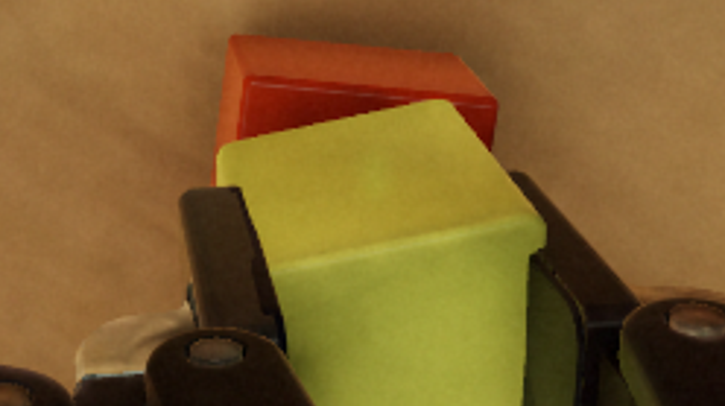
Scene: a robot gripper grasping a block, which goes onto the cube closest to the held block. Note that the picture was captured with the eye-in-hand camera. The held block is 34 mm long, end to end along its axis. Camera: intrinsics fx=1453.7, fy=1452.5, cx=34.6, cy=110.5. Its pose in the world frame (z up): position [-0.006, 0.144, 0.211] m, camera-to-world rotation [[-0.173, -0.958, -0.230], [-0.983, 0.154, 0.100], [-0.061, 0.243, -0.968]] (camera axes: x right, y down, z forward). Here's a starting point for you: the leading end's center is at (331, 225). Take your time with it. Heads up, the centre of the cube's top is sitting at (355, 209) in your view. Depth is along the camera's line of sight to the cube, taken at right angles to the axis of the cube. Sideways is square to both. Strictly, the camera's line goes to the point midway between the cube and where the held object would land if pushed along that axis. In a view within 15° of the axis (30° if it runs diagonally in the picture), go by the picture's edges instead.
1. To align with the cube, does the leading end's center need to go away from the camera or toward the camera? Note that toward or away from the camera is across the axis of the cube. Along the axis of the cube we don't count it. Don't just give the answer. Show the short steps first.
Leading end at (331, 225), cube at (355, 209)
Gap along the axis ≈ 9.6 mm
Pushed straight on, it lands at (321, 201)
Its miss has a component of 20.7 px toward the camera
Scale that way ≈ 7.35 px/mm
Offset = 20.7 / 7.35 = 2.8 mm
=> away
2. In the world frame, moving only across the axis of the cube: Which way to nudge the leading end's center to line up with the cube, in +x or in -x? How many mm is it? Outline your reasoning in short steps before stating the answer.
Move right ≈ 3.6 mm, along [0.28, -0.96, 0.00]
Move away from the camera ≈ 2.8 mm, along [-0.96, -0.28, 0.00]
x: 3.6 × 0.28 + 2.8 × -0.96 = -1.7 mm
=> -x, 1.7 mm
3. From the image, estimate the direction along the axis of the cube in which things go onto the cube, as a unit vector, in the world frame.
[0.00, 0.00, -1.00]
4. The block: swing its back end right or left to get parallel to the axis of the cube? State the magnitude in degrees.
0 degrees
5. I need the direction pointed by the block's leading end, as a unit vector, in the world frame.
[0.12, 0.04, -0.99]
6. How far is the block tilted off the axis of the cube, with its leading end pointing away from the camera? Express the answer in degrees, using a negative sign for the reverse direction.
-8
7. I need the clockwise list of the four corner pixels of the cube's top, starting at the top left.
(241, 76), (503, 98), (465, 337), (214, 313)
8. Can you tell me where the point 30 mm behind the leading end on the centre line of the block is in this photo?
(387, 348)
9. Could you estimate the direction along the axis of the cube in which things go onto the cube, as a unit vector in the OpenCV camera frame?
[0.06, -0.24, 0.97]
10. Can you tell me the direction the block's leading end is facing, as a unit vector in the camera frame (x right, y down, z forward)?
[0.00, -0.35, 0.94]
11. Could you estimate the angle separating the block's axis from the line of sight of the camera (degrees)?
28 degrees
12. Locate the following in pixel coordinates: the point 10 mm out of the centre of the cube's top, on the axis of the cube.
(367, 234)
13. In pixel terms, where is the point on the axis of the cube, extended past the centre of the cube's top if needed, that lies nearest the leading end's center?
(367, 233)
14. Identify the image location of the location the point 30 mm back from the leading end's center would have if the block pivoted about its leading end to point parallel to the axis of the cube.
(370, 318)
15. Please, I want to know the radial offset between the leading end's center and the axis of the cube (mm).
4.6 mm
